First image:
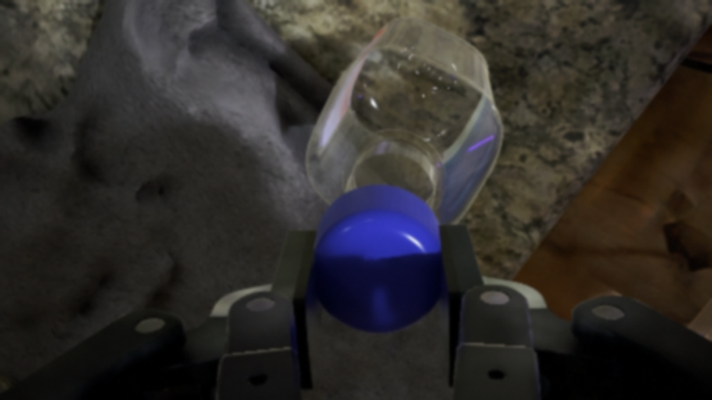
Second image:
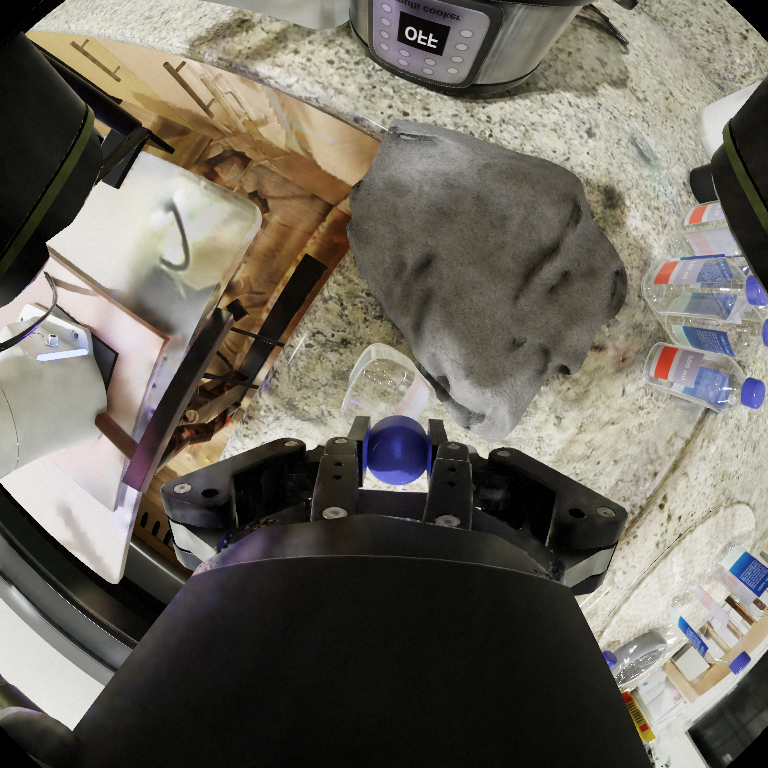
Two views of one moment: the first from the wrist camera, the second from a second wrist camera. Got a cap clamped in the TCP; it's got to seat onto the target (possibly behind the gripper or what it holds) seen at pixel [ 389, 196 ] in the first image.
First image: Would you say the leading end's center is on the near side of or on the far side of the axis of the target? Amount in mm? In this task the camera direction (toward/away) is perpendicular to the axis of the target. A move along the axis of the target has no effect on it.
2 mm to the far side

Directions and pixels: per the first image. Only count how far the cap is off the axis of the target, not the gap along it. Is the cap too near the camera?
No

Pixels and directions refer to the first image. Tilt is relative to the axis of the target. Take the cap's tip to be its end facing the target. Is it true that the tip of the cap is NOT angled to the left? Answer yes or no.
no
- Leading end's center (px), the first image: [378, 244]
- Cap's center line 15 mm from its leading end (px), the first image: [378, 270]
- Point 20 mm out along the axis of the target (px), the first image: [383, 222]
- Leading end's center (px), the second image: [397, 443]
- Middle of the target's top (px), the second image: [393, 427]
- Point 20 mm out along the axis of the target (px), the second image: [395, 439]
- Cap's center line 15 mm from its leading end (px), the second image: [397, 455]
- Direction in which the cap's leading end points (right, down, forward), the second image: [0.05, -0.20, 0.98]
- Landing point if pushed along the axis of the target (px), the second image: [393, 425]
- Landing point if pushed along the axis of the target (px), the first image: [388, 201]

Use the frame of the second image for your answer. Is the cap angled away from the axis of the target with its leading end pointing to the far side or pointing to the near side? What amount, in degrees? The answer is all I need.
1° to the far side

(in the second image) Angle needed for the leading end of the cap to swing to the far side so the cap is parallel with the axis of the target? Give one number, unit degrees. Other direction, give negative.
-1
